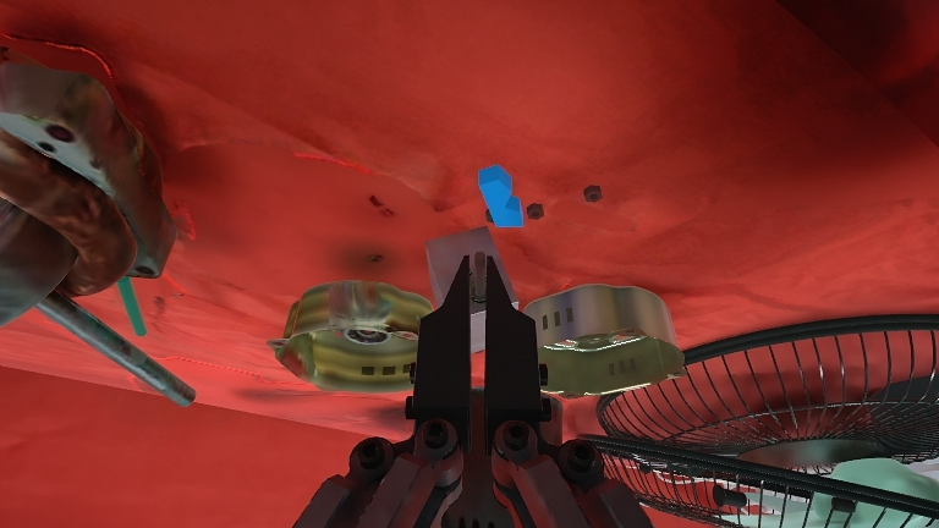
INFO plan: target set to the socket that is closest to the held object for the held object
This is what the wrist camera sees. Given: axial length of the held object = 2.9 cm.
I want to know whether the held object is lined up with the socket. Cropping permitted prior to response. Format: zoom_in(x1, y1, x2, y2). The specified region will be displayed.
zoom_in(420, 220, 550, 350)
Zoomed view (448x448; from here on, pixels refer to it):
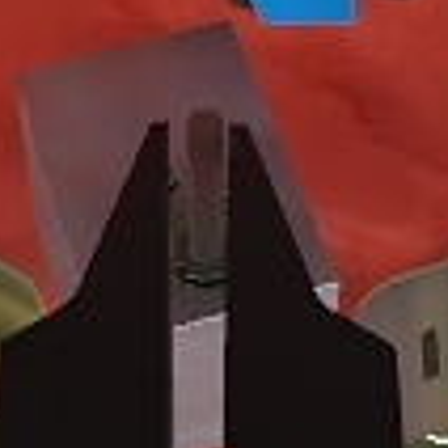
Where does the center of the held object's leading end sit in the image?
(205, 260)
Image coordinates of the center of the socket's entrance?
(207, 249)
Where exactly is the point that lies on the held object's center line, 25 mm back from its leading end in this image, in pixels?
(204, 144)
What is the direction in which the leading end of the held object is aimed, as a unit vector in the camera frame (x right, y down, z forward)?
[0.02, 0.47, 0.88]
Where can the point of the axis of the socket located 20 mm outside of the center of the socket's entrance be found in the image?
(209, 146)
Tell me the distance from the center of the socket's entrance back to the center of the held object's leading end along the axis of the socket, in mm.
2 mm
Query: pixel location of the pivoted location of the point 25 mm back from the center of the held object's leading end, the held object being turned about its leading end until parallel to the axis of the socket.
(207, 126)
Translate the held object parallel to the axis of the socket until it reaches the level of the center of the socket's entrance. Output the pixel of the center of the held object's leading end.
(205, 268)
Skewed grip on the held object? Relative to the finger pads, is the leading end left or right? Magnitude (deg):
left, 1.1°
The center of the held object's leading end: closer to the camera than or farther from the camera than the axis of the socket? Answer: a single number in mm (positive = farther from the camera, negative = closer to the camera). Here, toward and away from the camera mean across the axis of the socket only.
-2
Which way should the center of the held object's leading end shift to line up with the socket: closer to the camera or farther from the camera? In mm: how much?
farther, 2 mm
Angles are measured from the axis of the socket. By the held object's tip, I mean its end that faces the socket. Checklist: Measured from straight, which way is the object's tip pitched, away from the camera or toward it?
The tip is pitched 4.5° away from the camera.
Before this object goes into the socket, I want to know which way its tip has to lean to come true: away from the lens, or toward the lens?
Toward the lens
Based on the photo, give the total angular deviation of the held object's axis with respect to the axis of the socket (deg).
4.5°
